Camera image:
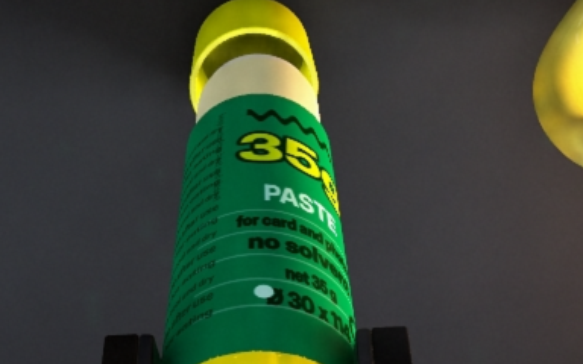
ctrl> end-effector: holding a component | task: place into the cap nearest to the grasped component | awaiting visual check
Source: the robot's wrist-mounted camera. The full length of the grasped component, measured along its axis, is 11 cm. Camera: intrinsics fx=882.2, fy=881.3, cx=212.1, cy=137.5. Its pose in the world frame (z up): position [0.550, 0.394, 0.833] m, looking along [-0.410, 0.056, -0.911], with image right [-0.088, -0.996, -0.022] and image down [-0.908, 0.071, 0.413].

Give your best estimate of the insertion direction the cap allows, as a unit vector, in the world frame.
[0.00, 0.00, -1.00]
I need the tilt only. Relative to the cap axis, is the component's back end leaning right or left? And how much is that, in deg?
Left, 1 degree
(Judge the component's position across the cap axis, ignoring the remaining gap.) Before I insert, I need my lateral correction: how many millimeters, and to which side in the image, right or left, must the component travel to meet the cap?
0.7 mm, left
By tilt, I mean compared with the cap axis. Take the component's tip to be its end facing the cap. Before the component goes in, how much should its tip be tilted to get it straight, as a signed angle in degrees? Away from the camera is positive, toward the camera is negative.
+7°
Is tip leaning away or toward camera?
toward
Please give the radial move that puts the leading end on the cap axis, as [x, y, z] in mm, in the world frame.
[-0.2, 0.7, 0.0]
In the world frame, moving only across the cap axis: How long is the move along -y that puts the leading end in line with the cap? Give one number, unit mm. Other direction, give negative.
-0.7
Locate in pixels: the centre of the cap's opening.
[253, 88]
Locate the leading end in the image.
[257, 101]
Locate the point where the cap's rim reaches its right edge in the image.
[312, 84]
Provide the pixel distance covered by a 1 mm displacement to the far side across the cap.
3.9
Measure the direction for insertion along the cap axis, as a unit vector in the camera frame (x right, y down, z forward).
[0.02, -0.41, 0.91]
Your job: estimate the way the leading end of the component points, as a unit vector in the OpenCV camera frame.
[0.04, -0.52, 0.85]
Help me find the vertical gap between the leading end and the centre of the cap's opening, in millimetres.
8.6 mm
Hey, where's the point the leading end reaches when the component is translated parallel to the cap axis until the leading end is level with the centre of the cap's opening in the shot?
[256, 87]
